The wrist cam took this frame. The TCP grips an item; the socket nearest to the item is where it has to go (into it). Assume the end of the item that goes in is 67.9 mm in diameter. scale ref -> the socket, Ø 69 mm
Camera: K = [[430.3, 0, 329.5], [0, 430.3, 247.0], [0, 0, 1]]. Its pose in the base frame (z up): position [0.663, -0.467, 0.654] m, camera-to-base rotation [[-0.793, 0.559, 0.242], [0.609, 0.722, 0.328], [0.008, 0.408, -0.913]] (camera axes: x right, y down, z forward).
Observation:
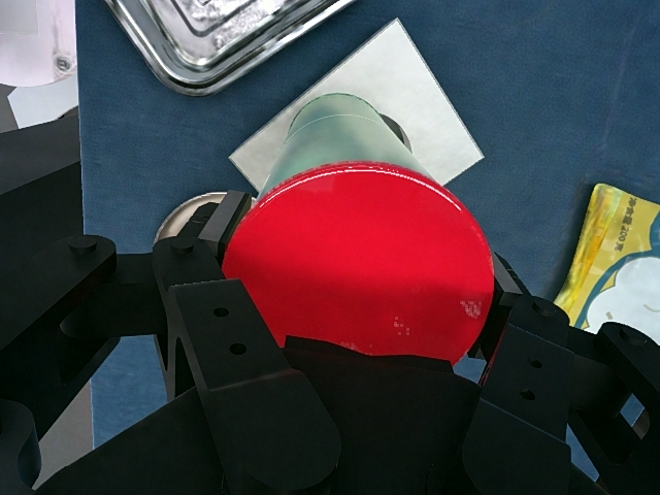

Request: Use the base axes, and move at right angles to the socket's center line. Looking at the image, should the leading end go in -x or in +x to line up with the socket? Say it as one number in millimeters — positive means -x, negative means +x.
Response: 7.1
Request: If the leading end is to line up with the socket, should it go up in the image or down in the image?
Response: down
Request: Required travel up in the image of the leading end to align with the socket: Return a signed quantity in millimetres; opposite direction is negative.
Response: -13.8
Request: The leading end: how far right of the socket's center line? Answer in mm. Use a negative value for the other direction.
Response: -19.6
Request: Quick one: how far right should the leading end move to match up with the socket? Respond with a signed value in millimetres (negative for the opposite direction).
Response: 19.6
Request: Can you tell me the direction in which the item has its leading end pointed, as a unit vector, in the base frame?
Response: [0.00, 0.00, -1.00]
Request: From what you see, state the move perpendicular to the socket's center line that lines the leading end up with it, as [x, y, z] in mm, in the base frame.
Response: [-7.1, 22.8, 0.0]
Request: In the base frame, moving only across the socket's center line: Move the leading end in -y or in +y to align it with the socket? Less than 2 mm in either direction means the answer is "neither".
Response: +y
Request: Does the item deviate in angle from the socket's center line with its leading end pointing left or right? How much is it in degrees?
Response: 0°
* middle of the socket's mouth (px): (364, 161)
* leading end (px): (337, 146)
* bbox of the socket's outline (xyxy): [316, 111, 412, 206]
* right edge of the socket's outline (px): (412, 161)
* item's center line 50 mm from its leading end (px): (339, 163)
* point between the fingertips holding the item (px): (350, 238)
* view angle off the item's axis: 11°
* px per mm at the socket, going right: 1.4
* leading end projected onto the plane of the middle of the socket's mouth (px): (337, 141)
